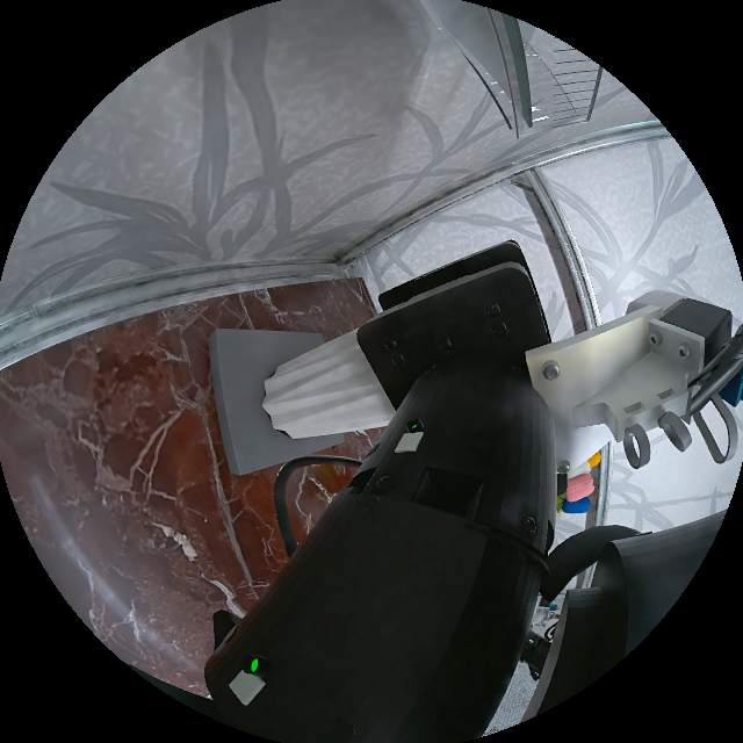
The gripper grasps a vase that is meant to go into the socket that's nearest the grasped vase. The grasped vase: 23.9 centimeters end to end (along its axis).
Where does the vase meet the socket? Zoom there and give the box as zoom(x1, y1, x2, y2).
zoom(210, 330, 390, 510)
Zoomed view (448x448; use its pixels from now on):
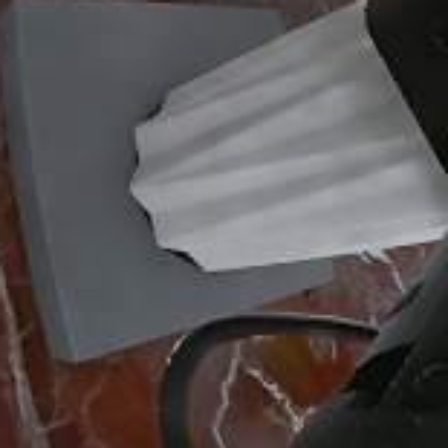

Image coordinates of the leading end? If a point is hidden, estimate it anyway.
[207, 178]

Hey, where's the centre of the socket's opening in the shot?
[216, 177]

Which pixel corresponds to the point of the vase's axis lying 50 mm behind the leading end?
[279, 156]

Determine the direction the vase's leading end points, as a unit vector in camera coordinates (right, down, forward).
[-0.77, 0.25, 0.59]

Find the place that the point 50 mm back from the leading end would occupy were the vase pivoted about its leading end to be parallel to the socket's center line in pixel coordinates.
[277, 158]

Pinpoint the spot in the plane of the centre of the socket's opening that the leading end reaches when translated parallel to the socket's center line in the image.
[201, 180]

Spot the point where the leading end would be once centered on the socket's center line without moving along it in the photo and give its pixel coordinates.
[222, 175]

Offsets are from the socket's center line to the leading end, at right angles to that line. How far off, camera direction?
8.6 mm too close to the camera.
